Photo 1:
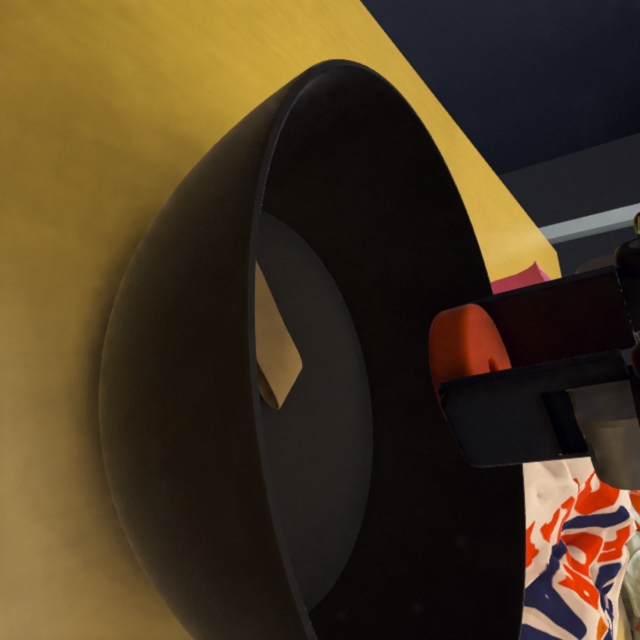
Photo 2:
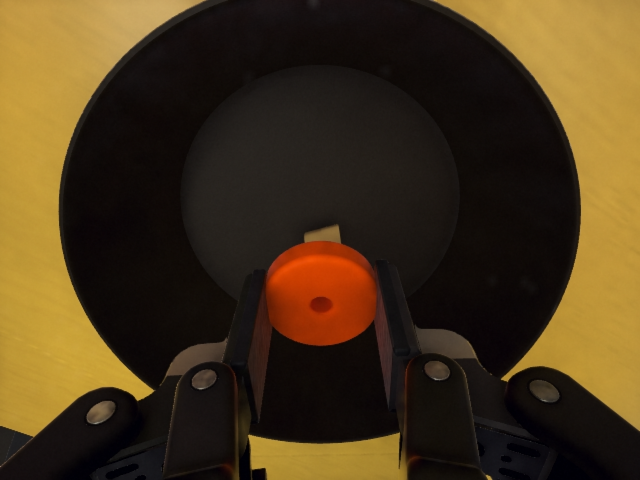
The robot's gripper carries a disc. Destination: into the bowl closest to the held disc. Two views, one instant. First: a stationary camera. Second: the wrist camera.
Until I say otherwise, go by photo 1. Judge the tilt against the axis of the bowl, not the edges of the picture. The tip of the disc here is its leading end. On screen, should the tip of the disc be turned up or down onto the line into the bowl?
up
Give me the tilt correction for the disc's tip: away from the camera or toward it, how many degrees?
Toward the camera, 3°
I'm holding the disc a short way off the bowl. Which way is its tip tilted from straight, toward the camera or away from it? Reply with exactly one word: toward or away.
away
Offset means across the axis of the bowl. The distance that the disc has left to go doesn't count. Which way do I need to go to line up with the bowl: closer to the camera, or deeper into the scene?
Deeper into the scene.
